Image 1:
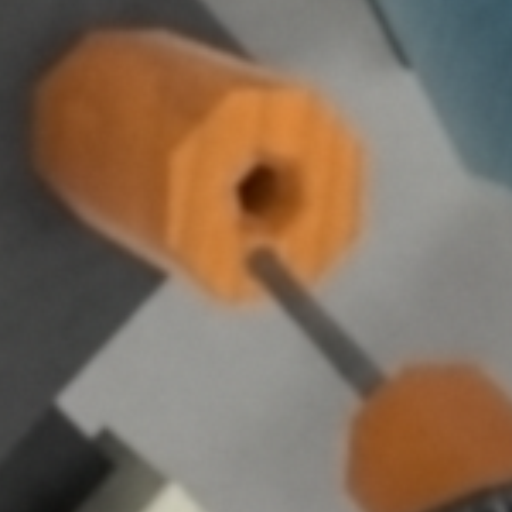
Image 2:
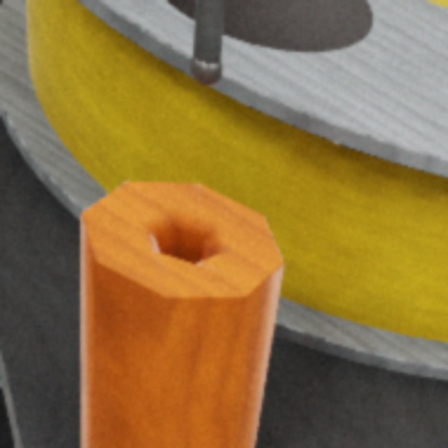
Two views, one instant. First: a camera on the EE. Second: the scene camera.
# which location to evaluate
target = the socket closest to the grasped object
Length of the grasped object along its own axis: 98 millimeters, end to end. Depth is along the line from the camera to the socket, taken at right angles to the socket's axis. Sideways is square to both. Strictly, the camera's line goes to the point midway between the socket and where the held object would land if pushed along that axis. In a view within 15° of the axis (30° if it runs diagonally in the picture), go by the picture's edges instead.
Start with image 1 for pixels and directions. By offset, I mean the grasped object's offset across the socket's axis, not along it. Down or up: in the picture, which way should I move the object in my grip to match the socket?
up

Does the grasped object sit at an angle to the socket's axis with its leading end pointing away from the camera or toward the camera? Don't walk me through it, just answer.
away

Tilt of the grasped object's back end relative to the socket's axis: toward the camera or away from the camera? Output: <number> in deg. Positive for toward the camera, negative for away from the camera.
3

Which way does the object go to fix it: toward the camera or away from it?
Away from the camera, 5 mm.

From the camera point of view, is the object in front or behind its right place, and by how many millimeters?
In front, 5 mm
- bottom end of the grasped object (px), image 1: (257, 258)
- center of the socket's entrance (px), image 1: (268, 195)
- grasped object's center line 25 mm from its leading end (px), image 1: (337, 346)
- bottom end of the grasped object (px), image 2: (205, 84)
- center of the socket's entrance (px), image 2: (184, 236)
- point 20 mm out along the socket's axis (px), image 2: (197, 68)
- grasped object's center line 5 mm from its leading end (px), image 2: (208, 36)
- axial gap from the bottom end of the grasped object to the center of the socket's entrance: 14 mm
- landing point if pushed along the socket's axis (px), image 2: (195, 200)
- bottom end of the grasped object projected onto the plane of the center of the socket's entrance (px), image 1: (202, 227)
